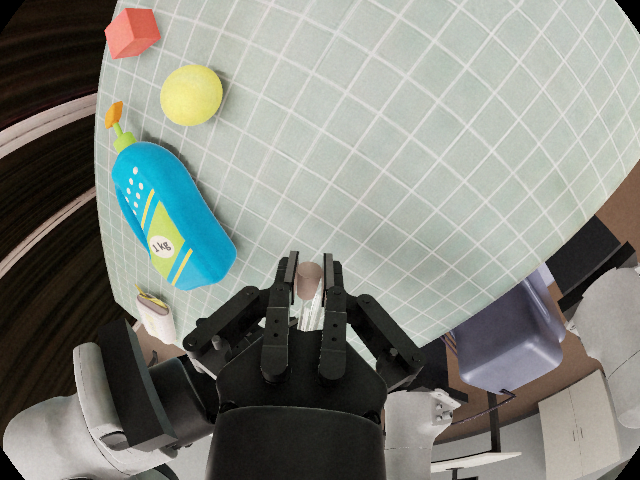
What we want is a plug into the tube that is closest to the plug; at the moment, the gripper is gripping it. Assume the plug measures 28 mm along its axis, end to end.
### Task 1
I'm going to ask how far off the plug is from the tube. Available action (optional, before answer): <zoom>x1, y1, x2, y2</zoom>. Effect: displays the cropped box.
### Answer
<zoom>260, 260, 360, 360</zoom>
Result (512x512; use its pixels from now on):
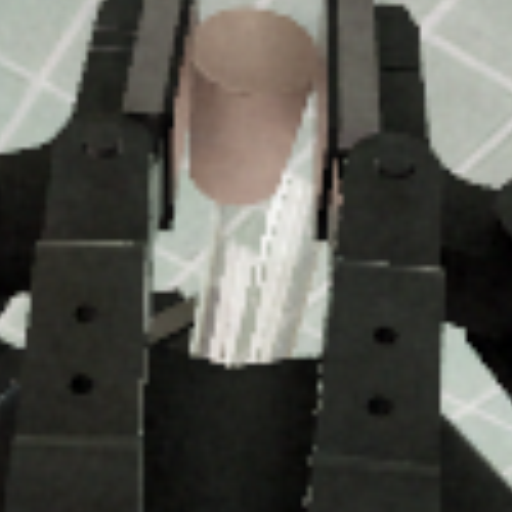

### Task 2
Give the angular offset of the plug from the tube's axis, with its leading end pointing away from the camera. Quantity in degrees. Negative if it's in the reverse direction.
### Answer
-3

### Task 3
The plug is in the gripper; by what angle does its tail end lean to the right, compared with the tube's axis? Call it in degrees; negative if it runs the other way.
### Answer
-1

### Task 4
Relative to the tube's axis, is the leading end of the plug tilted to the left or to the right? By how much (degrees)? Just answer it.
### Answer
right, 1°

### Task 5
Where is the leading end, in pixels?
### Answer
(235, 172)

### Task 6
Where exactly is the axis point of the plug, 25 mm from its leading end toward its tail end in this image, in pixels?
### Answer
(253, 61)

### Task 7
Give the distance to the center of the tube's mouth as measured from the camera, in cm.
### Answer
22.0 cm

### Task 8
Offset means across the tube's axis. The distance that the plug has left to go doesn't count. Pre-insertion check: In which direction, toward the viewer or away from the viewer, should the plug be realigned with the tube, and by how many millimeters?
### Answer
Toward the viewer, 2.8 mm

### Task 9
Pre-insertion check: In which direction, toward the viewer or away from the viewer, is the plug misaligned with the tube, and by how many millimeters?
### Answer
Away from the viewer, 2.8 mm

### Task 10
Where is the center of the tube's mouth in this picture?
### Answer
(272, 210)

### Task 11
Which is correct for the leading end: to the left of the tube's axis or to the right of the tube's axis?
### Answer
left

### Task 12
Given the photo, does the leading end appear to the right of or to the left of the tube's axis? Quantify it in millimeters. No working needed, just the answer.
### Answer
left, 7.0 mm

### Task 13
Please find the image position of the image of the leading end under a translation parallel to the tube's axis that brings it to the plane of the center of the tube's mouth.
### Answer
(232, 189)

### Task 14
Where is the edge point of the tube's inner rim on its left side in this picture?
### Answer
(221, 200)

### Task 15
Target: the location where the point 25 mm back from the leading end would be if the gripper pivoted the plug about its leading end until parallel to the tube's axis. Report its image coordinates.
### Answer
(254, 67)
